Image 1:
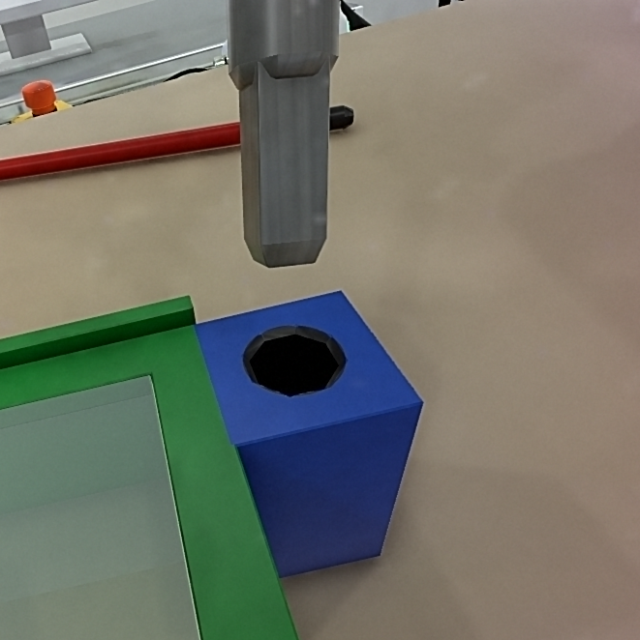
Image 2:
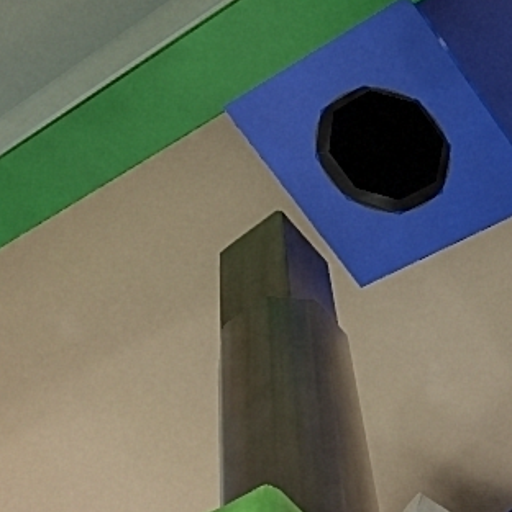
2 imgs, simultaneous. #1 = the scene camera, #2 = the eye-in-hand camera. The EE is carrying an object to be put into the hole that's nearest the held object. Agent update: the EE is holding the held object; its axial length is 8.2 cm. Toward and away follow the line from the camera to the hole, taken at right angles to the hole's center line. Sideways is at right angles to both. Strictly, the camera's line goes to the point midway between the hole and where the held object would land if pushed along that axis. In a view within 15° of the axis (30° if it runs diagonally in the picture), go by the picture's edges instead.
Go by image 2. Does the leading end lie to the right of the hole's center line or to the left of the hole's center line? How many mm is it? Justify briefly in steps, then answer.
Leading end at (272, 247), hole at (381, 151)
Gap along the axis ≈ 21.7 mm
Pushed straight in, it lands at (340, 147)
Its miss has a component of 37.1 px left
Scale that way ≈ 8.84 px/mm
Offset = 37.1 / 8.84 = 4.2 mm
So: 4.2 mm left
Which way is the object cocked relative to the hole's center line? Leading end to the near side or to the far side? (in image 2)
far side
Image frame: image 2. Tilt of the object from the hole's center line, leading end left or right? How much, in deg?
16 degrees left
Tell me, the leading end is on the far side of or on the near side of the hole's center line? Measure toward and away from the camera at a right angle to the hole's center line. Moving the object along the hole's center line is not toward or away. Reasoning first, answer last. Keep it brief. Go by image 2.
Image 2: leading end at (272, 247), hole at (381, 151)
Image 1: leading end at (283, 262), hole at (292, 358)
Let g be the gap along the axis, d the offset away from image 2's camera, and s the offset to the right in image 2
s ≈ -4.2 mm
In image 2 it looks 14.2 mm out along the axis: 0.56 g + 0.83 d + 0.02 s = 14.2
In image 1 it looks 11.9 mm out along the axis: 0.71 g - 0.51 d + 0.49 s = 11.9
Solving: g = 21.6 mm, d = 2.7 mm
So: far side
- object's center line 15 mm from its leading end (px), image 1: (282, 133)
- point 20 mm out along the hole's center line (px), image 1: (293, 252)
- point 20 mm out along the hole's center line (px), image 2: (323, 243)
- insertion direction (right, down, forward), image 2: [0.31, -0.55, 0.77]
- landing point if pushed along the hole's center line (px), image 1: (284, 379)
